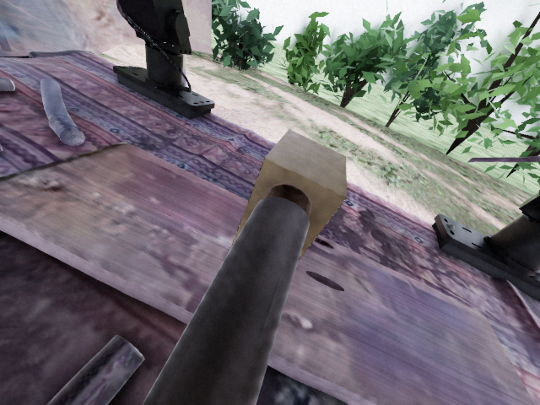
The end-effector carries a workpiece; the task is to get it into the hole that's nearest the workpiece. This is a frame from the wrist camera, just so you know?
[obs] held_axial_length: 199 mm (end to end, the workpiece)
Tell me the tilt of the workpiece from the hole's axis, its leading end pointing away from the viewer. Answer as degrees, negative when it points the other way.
-12
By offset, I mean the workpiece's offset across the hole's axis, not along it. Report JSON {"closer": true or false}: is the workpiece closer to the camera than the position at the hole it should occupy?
{"closer": true}
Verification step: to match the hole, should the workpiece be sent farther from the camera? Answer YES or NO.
YES
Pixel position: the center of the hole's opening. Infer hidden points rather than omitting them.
(287, 205)
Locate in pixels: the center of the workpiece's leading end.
(281, 217)
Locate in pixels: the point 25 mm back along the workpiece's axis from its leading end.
(258, 271)
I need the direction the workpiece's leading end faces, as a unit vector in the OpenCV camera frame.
[0.34, -0.67, 0.66]
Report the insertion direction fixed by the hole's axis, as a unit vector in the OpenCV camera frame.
[0.29, -0.53, 0.80]
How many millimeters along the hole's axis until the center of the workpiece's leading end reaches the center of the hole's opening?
24.2 mm
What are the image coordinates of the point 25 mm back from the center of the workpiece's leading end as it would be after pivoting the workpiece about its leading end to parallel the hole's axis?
(262, 264)
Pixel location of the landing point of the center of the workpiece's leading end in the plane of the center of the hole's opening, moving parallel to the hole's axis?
(293, 189)
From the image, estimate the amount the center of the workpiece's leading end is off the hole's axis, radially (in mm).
10.6
